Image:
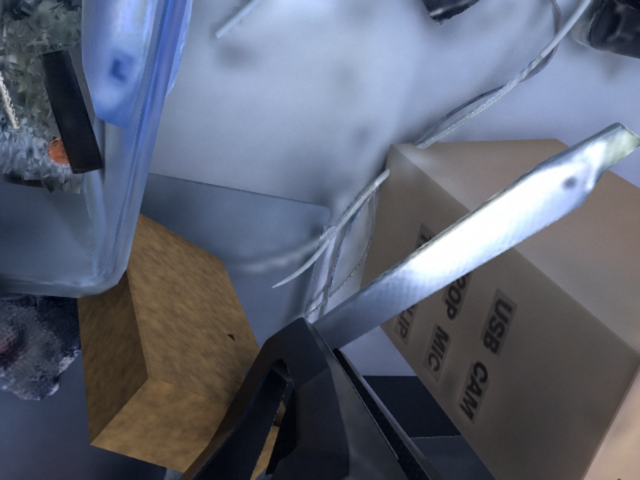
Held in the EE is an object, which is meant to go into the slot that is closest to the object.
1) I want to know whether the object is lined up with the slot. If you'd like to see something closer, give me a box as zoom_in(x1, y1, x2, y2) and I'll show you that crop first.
zoom_in(200, 260, 360, 420)
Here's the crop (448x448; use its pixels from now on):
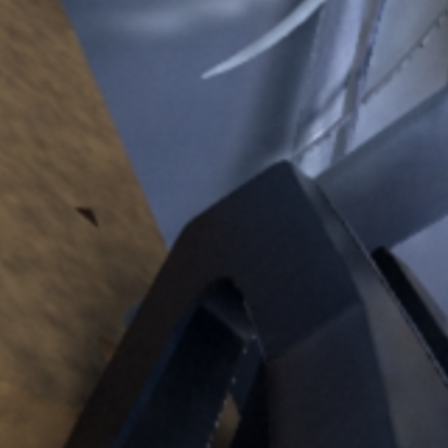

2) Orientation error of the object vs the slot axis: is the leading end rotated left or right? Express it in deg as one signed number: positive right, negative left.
-13

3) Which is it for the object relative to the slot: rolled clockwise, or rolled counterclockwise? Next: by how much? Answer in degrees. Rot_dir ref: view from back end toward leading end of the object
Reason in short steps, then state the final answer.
Across its leading end, its midline runs from [119, 317] to [182, 368]
Matched to the slot, that would run from [119, 326] to [181, 360]
So it's rolled about 13° clockwise
Final answer: 13° clockwise

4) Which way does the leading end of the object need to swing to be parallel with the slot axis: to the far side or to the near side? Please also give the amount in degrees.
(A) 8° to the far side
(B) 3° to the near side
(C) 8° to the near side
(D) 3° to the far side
C

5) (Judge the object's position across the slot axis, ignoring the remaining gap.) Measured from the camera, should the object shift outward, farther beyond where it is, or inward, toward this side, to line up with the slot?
Inward

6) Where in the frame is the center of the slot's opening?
[147, 368]

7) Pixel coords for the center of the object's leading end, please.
[151, 343]

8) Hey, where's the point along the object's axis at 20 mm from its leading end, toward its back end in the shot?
[303, 246]

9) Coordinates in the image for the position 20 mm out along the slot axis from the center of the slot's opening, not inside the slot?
[278, 228]

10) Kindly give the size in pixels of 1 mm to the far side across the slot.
4.2

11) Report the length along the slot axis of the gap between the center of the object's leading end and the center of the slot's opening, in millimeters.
1.1

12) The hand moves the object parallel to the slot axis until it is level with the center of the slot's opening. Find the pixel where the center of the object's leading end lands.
[143, 351]

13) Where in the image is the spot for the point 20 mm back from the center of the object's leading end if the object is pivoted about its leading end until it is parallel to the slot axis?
[280, 204]

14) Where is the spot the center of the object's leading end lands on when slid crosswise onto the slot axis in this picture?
[154, 360]
